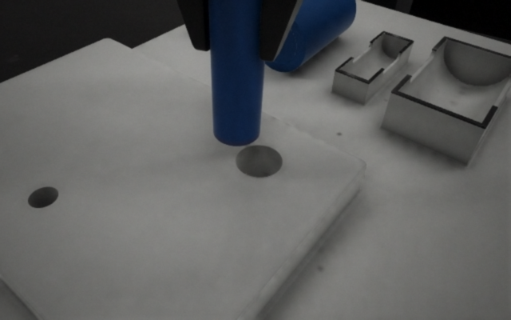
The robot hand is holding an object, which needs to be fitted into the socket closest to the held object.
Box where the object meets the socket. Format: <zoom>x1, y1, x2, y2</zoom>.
<zoom>60, 0, 350, 290</zoom>
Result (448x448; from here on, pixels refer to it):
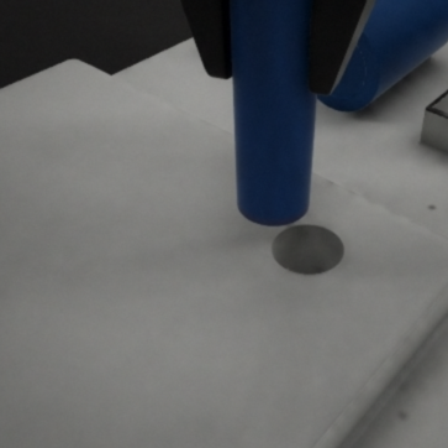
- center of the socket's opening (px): [307, 248]
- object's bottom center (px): [273, 203]
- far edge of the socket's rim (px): [307, 224]
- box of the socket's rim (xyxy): [271, 224, 343, 273]
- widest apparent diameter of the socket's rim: 72 px
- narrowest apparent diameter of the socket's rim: 49 px
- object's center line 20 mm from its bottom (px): [273, 126]
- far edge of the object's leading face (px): [274, 180]
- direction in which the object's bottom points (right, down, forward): [-0.03, 0.72, 0.70]
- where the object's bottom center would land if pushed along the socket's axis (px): [273, 246]
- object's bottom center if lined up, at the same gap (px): [309, 205]
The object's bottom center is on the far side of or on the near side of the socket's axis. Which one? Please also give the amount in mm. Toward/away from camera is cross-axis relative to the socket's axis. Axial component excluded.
0 mm
